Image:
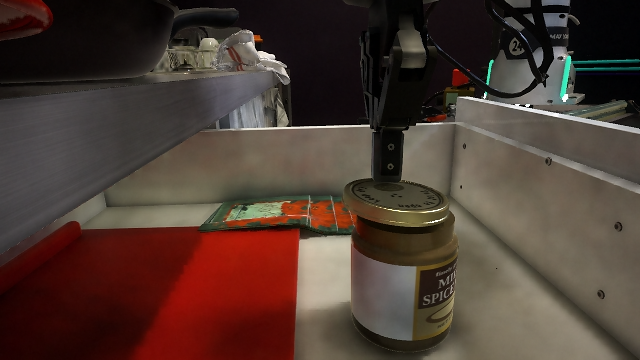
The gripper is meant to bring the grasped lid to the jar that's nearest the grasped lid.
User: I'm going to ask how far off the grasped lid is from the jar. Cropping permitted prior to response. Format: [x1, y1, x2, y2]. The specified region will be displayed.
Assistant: [270, 100, 500, 330]
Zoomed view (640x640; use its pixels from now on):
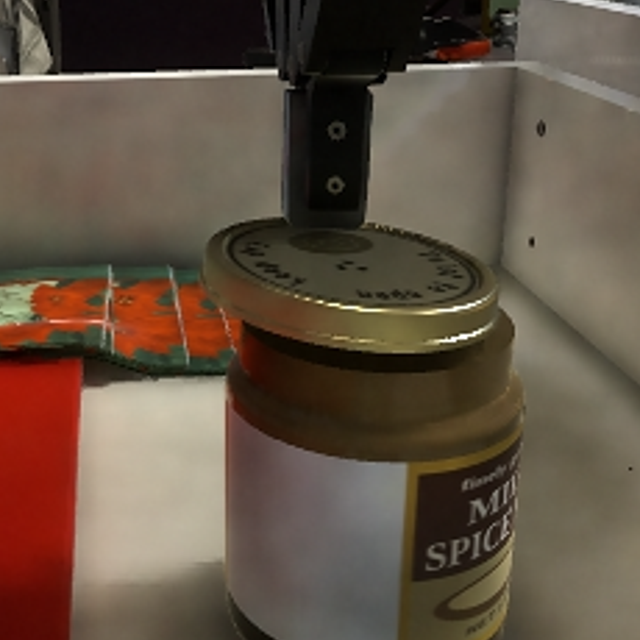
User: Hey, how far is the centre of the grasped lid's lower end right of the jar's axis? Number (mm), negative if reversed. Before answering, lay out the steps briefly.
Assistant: Leading end at (345, 292), jar at (374, 317)
Gap along the axis ≈ 6.0 mm
Pushed straight on, it lands at (344, 315)
Its miss has a component of 29.9 px left
Scale that way ≈ 4.1 px/mm
Offset = 29.9 / 4.1 = 7.3 mm
Final answer: -7.3
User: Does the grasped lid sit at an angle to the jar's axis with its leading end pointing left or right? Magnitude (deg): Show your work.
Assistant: Leading end at (345, 292)
10 mm back along its center line: (350, 254)
If it were straight, that would be at (346, 254)
The difference has a component of 3.9 px right
At about 4.15 px/mm, that's 3.9 / 4.15 = 0.9 mm
Its rear end leans asin(0.9 / 10) = 5° that way, so its leading end points left
Final answer: left, 5°
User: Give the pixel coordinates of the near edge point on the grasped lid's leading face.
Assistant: (340, 349)
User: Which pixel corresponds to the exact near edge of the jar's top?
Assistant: (374, 373)
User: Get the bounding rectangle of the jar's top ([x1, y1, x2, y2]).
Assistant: [242, 273, 515, 372]
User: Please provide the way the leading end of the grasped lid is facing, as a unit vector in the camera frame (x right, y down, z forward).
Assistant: [-0.07, 0.95, 0.29]
